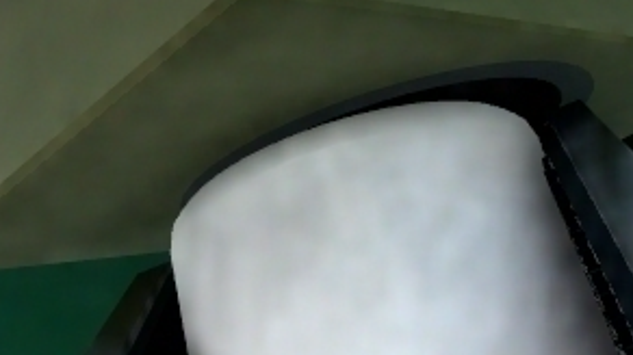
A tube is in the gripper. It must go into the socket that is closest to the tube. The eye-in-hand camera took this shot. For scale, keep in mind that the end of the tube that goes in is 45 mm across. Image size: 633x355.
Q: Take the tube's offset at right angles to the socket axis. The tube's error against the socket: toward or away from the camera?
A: Toward

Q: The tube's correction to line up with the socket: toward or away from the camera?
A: Away

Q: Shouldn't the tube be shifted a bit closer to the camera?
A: No

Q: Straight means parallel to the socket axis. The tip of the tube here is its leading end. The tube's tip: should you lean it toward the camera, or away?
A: toward

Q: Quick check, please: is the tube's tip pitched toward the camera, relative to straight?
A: No

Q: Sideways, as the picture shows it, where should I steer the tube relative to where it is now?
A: Further right

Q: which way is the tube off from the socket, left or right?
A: left

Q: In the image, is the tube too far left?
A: Yes
